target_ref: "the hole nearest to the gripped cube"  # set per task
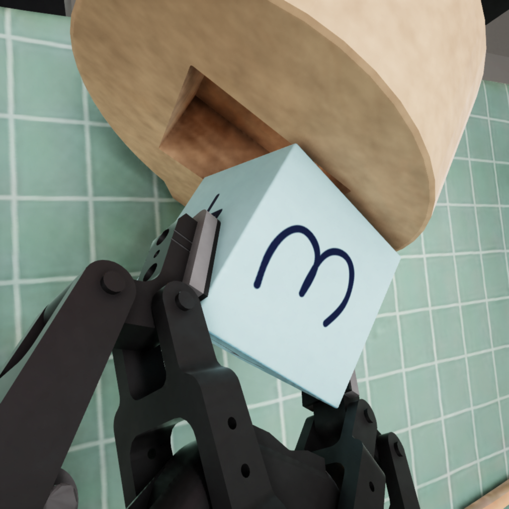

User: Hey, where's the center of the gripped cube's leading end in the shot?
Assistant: [295, 213]
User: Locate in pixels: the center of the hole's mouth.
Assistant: [240, 166]
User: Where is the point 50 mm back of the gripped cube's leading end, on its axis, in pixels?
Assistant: [242, 311]
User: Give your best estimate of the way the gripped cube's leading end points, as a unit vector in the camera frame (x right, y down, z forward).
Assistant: [0.47, -0.83, 0.29]
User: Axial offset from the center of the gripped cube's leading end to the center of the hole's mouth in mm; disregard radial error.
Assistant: 3.4 mm
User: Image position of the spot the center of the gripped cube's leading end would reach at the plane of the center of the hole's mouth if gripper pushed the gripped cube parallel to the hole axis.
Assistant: [298, 207]
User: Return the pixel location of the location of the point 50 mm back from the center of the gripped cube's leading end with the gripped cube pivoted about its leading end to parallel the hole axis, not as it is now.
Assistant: [244, 312]
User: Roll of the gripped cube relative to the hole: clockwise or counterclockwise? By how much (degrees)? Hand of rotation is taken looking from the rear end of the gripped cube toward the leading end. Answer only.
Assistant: Clockwise, 12°
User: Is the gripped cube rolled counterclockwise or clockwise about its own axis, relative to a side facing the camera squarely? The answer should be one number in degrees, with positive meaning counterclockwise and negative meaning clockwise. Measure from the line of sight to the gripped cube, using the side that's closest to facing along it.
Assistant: -32
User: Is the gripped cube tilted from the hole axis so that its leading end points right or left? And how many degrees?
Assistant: Right, 1°
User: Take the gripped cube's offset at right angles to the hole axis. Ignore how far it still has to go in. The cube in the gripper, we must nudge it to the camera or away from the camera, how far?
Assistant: To the camera, 7.1 mm.
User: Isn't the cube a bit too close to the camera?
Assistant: No
